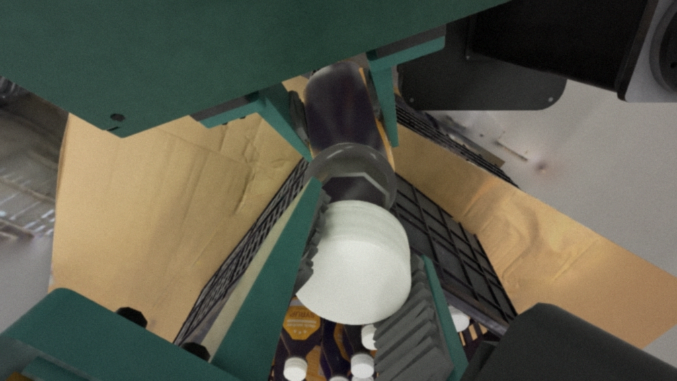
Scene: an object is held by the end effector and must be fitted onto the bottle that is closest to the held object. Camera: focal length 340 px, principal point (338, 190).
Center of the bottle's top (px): (349, 209)
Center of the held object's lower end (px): (353, 245)
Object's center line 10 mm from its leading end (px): (351, 264)
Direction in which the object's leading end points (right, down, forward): [0.11, -0.49, 0.87]
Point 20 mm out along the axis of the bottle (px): (348, 241)
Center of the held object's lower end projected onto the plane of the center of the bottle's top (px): (353, 226)
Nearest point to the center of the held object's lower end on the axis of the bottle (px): (348, 227)
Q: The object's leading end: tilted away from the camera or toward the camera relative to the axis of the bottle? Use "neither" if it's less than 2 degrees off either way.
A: Toward
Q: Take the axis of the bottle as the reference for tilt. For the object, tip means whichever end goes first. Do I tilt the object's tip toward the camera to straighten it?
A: No.
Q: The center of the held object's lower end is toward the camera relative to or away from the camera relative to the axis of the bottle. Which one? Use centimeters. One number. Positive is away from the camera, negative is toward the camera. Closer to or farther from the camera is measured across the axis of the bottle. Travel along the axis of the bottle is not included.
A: 0.72
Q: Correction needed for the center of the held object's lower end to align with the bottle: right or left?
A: Left
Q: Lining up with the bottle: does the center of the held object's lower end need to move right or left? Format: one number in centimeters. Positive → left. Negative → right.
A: 0.18
